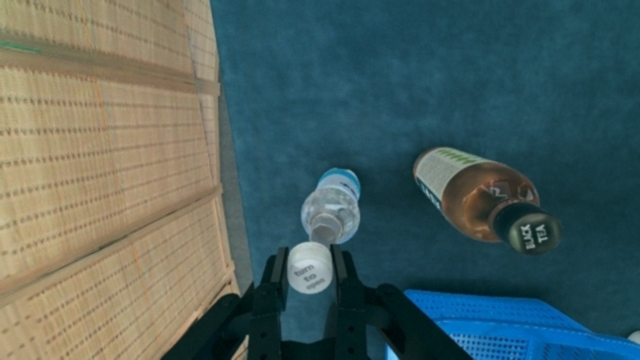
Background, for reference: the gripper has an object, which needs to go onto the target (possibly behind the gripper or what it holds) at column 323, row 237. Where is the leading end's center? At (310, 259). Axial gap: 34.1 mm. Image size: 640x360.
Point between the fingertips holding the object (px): (309, 261)
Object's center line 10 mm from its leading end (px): (310, 269)
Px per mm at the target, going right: 1.2
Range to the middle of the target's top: 20.2 cm
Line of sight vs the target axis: 29.6 deg
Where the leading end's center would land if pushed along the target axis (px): (318, 236)

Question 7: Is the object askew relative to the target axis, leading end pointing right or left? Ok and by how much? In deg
13.3 deg left

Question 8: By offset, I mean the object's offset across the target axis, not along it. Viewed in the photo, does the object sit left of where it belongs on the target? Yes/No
Yes

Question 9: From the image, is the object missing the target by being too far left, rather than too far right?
Yes
